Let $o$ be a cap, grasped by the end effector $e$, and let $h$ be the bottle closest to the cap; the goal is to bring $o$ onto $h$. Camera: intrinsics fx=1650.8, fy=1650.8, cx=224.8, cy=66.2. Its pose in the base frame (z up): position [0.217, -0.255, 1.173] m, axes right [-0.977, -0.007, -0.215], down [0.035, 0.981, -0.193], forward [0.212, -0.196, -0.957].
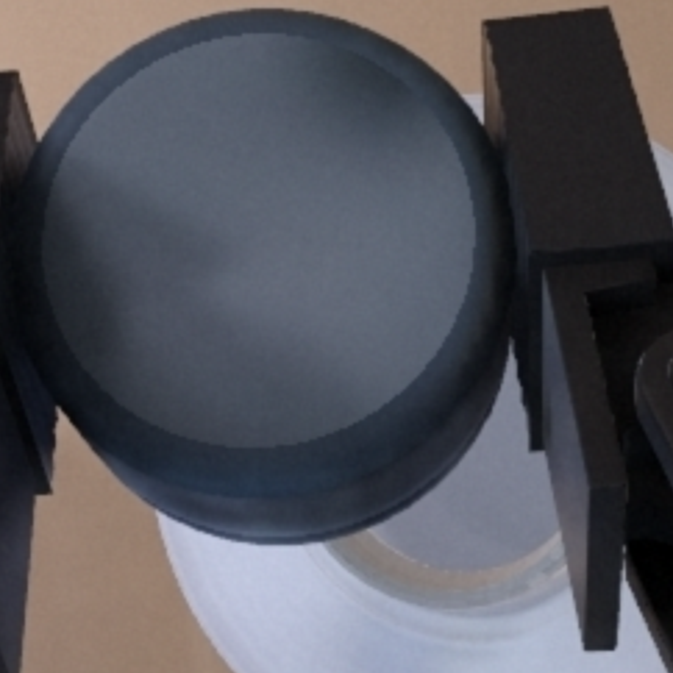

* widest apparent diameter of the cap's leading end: 454 px
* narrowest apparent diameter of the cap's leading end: 439 px
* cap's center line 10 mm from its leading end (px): (267, 269)
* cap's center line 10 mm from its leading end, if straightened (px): (251, 305)
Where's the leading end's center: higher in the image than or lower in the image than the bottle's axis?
higher
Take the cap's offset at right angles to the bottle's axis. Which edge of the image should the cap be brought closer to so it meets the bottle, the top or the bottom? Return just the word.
bottom
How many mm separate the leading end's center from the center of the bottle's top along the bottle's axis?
Hard to tell when looking along the axis: about 6 to 20 mm. A look from the side would help.
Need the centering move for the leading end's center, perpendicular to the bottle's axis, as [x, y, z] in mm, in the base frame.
[-9.2, 8.7, 0.0]
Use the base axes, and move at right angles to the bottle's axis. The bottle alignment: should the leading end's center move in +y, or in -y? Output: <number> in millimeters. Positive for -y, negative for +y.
-8.7
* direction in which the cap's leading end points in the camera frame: [0.12, 0.41, 0.90]
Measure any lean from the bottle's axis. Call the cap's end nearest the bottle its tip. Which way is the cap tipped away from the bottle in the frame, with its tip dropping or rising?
dropping
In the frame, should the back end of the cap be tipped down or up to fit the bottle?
down
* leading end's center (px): (281, 313)
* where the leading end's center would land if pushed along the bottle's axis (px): (322, 324)
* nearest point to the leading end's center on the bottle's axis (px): (419, 446)
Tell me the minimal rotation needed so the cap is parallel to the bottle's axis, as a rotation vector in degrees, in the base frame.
[-13, 5, 0]
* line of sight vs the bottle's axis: 5 degrees
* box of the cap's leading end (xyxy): [59, 104, 511, 546]
